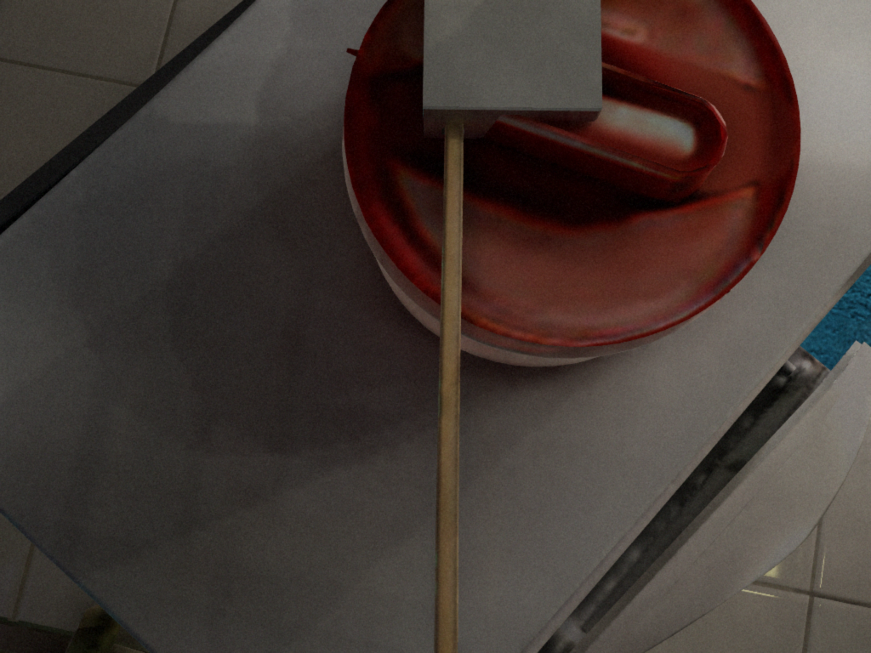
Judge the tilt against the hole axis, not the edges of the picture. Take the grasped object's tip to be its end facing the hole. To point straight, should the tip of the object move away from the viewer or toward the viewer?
toward

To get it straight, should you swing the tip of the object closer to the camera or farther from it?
closer

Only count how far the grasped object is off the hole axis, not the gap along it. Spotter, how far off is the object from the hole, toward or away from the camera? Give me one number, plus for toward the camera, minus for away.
+6.3 mm

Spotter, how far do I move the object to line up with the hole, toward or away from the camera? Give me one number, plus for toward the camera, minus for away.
-6.3 mm
